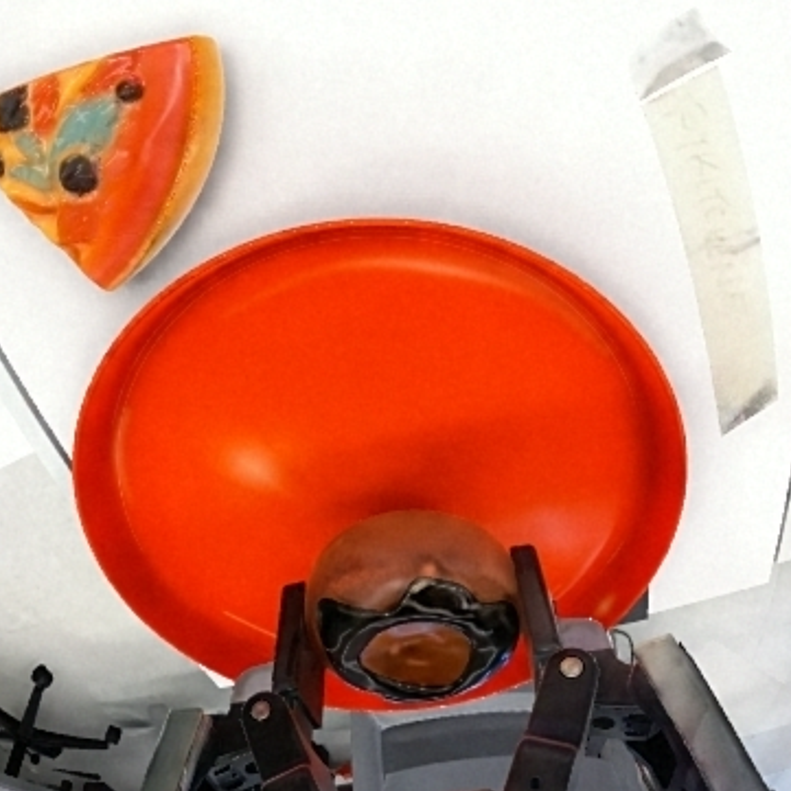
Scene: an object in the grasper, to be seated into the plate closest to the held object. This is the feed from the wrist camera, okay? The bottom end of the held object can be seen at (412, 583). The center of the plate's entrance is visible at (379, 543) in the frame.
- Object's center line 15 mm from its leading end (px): (415, 623)
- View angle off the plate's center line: 42 deg
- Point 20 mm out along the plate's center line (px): (379, 594)
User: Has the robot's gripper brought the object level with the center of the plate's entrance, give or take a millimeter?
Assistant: No
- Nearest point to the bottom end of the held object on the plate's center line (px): (379, 562)
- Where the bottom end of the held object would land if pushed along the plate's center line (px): (411, 564)
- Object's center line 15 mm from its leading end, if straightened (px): (414, 623)
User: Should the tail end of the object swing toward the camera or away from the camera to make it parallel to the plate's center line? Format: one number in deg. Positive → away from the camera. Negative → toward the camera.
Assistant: -1
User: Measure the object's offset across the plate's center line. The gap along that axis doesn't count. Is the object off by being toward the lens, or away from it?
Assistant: Away from the lens, 8.8 mm.
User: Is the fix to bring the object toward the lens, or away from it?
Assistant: Toward the lens, 8.8 mm.
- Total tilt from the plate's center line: 1 deg
